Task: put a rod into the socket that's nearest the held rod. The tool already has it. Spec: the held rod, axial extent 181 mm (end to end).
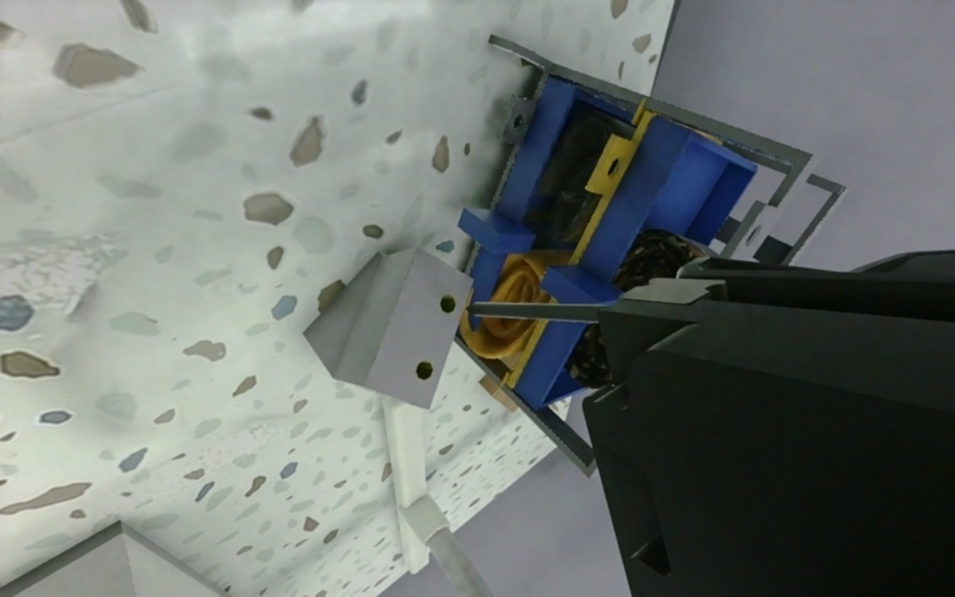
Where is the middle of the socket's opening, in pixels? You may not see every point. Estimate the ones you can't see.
(447, 304)
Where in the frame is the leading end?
(467, 308)
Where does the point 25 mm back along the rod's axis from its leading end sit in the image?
(500, 310)
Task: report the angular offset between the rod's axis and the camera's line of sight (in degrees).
37
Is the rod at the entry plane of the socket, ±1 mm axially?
no
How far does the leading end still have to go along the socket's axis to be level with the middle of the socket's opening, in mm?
12.6 mm
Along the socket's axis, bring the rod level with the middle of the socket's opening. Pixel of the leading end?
(452, 309)
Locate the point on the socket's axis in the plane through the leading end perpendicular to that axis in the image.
(462, 303)
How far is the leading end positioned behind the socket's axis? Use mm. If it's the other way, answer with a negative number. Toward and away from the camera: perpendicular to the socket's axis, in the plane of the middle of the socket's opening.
2.8
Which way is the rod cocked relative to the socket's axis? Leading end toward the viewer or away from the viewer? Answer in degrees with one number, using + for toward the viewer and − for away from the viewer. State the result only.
1
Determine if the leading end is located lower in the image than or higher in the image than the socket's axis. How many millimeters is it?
3.0 mm lower
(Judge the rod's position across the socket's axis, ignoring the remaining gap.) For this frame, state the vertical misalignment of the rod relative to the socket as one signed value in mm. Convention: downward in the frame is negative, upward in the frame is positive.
-3.0 mm
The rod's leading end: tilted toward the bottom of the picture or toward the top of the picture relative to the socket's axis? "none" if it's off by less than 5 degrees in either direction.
none
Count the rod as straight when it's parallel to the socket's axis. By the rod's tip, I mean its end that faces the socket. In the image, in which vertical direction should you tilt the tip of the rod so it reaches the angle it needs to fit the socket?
Down
